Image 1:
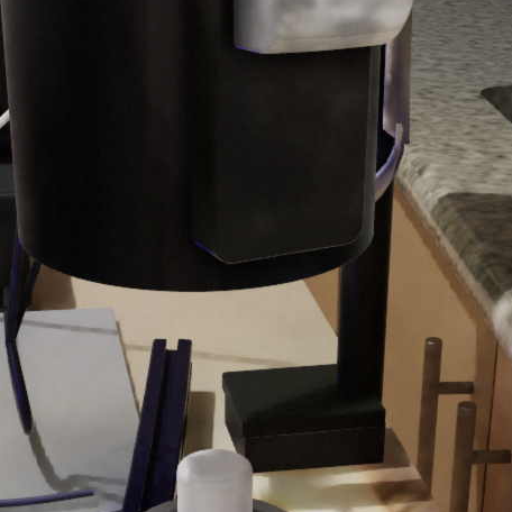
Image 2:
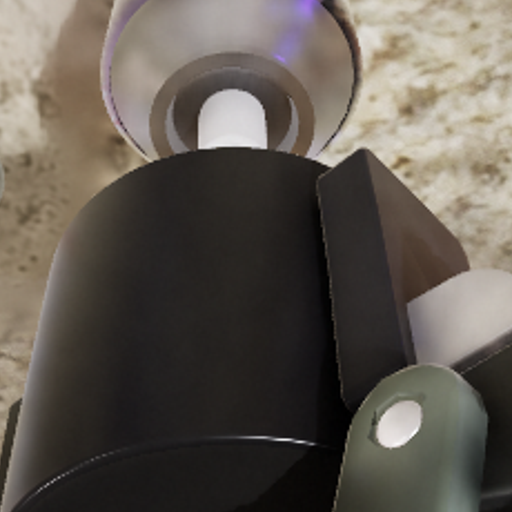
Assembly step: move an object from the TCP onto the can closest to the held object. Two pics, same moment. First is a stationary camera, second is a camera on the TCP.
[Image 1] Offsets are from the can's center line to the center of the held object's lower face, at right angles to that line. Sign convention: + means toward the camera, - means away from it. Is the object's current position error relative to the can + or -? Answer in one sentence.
The error is -.

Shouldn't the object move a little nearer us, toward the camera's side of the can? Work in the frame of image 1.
Yes

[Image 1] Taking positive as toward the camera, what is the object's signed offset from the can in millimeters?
-0.9 mm

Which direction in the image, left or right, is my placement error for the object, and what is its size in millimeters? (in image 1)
Left, 2.4 mm

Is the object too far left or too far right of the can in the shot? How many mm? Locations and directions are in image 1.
Left, 2.4 mm
